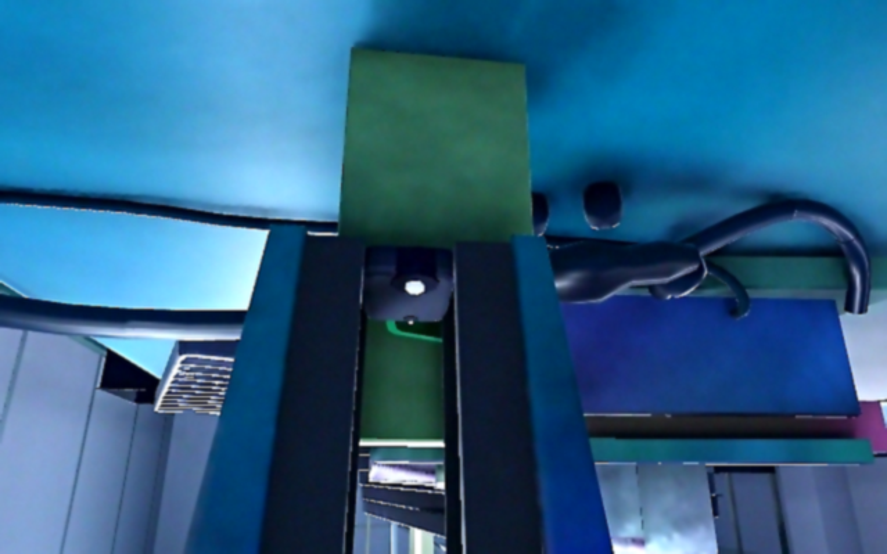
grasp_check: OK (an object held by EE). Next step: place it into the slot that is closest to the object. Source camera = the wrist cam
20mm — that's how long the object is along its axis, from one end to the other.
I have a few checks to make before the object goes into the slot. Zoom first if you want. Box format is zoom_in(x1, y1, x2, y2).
zoom_in(280, 190, 550, 460)
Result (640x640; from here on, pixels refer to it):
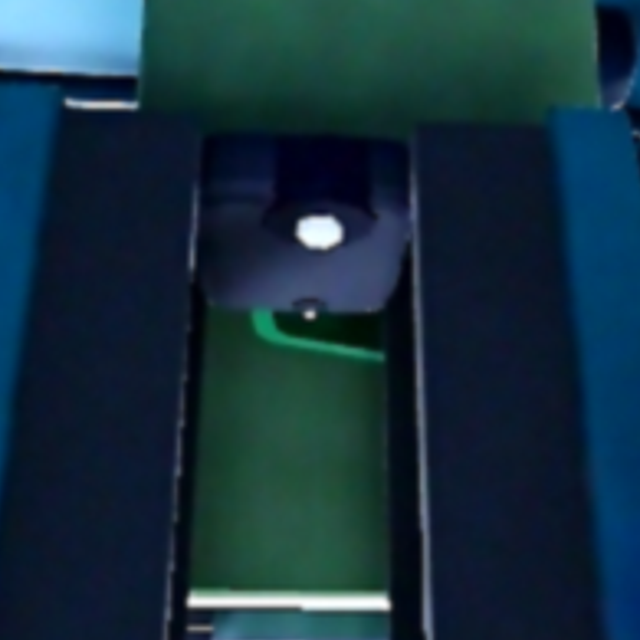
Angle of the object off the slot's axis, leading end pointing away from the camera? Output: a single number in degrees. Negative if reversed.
-6
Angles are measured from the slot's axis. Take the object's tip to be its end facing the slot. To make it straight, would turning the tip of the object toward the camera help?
No
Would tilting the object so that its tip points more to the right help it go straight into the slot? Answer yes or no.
no
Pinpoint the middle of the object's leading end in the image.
[295, 289]
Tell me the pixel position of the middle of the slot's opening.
[378, 308]
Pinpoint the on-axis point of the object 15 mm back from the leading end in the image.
[304, 195]
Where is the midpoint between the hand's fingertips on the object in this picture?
[300, 238]
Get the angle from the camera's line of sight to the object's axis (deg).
22°
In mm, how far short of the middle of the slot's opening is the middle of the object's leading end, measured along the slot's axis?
2.6 mm
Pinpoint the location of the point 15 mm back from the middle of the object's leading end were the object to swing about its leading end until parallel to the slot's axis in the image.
[311, 222]
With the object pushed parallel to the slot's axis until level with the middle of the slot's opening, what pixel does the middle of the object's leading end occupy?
[292, 299]
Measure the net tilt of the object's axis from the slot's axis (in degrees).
7°
